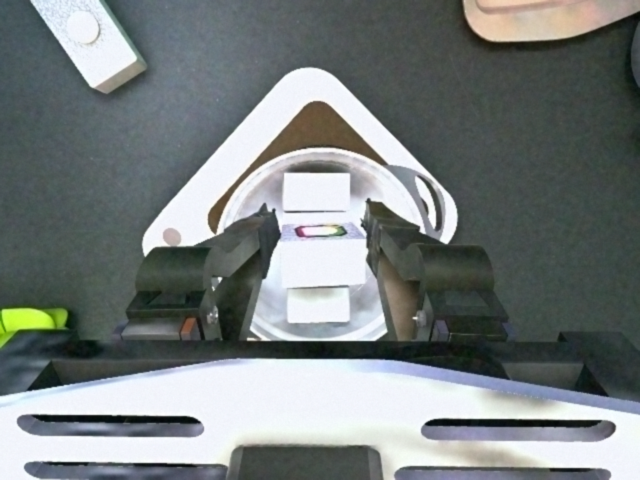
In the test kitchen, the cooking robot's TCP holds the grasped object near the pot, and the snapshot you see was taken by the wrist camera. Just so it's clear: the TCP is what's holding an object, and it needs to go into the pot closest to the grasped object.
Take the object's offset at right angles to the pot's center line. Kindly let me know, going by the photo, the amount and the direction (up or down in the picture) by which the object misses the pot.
Up, 8.1 mm

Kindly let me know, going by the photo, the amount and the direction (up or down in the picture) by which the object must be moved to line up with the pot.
Down, 8.1 mm

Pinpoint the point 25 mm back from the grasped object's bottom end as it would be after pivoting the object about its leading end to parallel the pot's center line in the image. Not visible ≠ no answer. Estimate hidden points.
(321,251)

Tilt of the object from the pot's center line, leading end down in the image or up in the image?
Up

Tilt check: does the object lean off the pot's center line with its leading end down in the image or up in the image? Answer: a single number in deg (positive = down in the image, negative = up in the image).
-5

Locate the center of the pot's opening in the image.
(322,255)

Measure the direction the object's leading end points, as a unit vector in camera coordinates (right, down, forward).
[-0.09, -0.24, 0.97]

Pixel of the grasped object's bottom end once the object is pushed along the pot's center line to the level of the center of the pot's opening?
(317,241)

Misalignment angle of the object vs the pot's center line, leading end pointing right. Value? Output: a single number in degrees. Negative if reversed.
-1

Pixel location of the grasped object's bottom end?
(318,242)

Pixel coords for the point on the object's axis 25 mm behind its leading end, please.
(322,256)

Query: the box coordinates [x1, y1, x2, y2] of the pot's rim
[218, 151, 422, 352]

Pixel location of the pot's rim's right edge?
(423,254)

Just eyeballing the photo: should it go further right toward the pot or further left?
It should go further right.

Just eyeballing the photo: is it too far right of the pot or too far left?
It's too far left.
